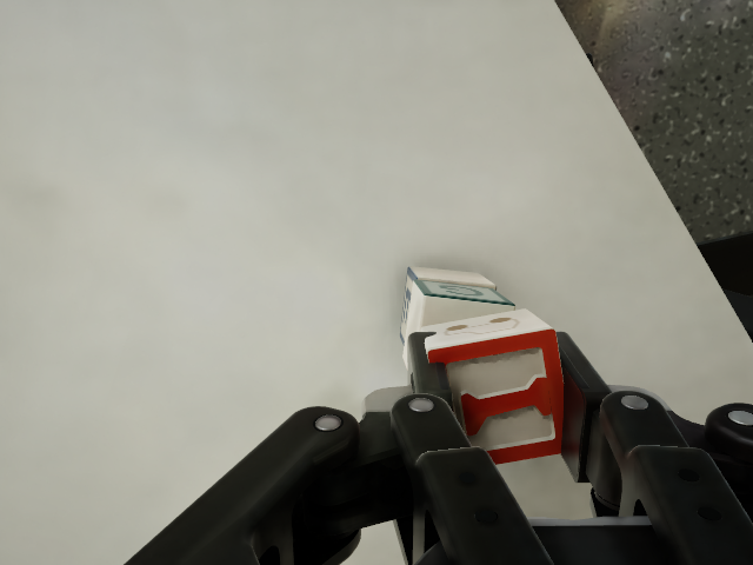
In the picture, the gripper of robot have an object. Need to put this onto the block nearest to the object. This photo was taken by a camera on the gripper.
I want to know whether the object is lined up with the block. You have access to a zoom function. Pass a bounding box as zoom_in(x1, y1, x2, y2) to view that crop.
zoom_in(350, 260, 570, 480)
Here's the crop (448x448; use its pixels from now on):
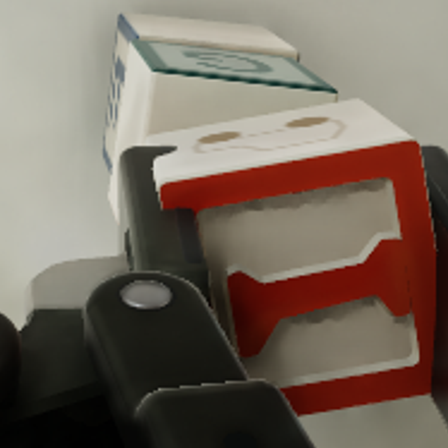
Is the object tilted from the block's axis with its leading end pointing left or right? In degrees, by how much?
right, 4 degrees
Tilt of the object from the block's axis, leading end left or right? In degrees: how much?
right, 4 degrees
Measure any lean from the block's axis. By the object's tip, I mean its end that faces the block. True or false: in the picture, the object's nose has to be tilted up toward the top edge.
True
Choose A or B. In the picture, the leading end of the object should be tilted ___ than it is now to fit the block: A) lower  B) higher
B
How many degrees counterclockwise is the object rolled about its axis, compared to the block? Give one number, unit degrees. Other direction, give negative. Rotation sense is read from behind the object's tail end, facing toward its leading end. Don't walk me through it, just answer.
18
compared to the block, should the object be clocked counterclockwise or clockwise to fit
clockwise
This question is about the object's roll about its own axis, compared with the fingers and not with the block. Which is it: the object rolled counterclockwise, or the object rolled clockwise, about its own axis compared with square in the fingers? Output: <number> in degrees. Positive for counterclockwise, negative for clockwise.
10
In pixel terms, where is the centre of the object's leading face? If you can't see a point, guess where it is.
[269, 222]
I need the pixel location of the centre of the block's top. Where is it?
[233, 172]
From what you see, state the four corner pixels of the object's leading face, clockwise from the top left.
[143, 135], [361, 96], [394, 308], [180, 344]
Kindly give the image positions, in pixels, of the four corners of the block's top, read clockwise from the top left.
[151, 67], [342, 89], [311, 273], [125, 254]
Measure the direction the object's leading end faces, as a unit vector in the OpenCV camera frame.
[0.01, -0.12, 0.99]
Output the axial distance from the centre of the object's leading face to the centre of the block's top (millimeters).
26.9 mm
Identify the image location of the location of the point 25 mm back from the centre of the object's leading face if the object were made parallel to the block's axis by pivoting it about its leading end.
[317, 285]
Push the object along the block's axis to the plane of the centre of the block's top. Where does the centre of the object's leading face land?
[231, 170]
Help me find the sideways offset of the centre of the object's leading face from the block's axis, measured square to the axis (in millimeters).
0.4 mm
